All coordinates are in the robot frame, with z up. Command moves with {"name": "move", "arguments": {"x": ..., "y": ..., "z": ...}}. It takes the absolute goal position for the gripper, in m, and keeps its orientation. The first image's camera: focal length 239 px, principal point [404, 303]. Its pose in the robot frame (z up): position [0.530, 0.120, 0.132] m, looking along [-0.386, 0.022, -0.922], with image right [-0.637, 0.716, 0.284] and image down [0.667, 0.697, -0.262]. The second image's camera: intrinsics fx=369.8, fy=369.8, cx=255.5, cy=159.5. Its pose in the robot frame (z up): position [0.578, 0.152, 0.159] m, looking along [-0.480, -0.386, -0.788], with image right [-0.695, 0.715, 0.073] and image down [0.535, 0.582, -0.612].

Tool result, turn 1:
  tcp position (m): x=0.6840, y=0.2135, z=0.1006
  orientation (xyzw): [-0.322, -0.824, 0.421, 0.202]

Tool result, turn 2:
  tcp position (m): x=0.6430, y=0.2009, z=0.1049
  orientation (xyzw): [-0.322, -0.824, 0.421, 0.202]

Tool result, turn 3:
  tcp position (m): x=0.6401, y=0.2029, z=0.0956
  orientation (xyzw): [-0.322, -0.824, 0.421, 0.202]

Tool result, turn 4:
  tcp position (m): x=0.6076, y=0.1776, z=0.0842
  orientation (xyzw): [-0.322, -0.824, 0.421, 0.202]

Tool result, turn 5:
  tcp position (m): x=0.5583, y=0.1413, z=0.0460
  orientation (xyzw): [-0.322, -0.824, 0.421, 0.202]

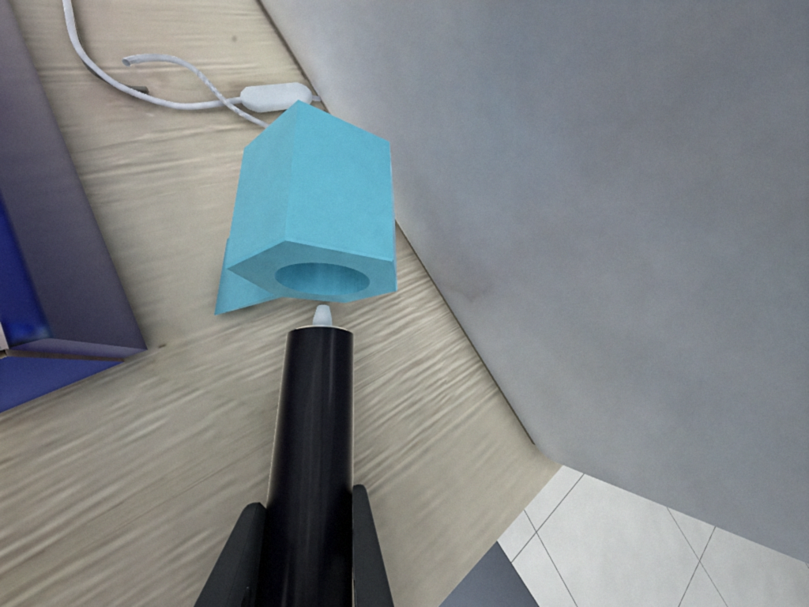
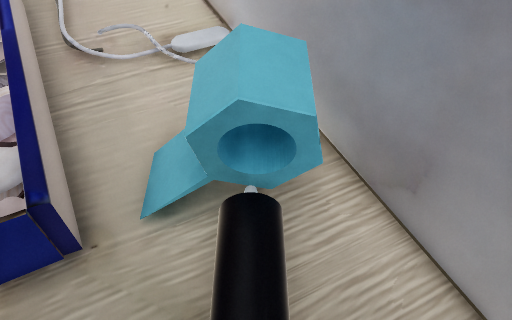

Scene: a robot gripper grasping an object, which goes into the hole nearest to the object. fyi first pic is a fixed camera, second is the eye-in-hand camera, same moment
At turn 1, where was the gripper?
x=0.6840, y=0.2135, z=0.1006
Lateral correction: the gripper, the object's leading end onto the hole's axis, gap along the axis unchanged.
{"name": "move", "arguments": {"x": 0.5577, "y": 0.1419, "z": 0.0661}}
